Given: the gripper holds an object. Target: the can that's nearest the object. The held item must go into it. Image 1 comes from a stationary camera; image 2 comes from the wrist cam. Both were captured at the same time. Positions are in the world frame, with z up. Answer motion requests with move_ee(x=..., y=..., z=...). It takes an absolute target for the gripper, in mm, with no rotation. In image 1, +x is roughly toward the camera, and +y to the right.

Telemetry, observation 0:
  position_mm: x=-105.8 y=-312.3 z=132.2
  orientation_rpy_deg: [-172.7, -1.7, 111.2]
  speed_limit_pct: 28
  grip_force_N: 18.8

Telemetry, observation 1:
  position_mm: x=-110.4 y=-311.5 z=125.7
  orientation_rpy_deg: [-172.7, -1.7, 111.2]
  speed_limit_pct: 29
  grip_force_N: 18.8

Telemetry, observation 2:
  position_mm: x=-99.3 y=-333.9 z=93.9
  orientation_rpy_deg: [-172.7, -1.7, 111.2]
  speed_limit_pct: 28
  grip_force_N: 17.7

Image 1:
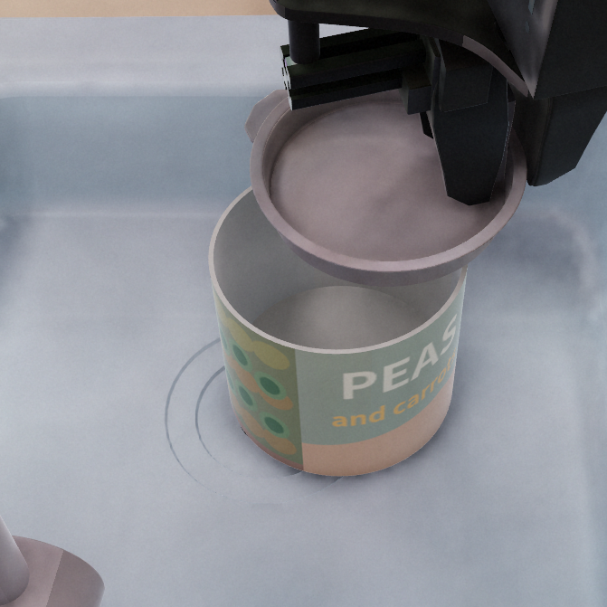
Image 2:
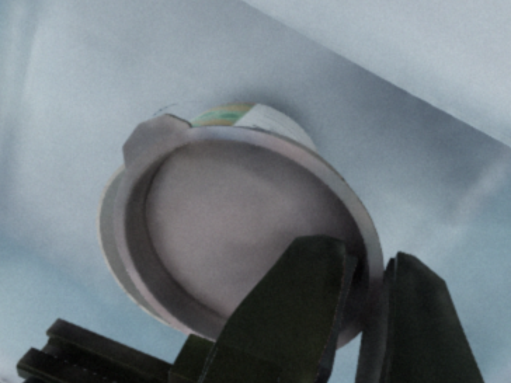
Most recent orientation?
[-172.7, -1.7, 111.2]
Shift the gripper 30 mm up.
move_ee(x=-99.3, y=-333.9, z=123.9)
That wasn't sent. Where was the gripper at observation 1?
x=-110.4 y=-311.5 z=125.7
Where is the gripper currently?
x=-99.3 y=-333.9 z=93.9
